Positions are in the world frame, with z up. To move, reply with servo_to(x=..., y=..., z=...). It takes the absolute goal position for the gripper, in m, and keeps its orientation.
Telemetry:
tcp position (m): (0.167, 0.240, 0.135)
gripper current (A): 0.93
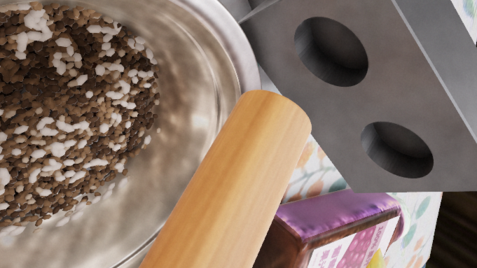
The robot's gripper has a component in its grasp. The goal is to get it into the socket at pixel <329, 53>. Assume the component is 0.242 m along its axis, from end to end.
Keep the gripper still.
servo_to(x=0.167, y=0.240, z=0.135)
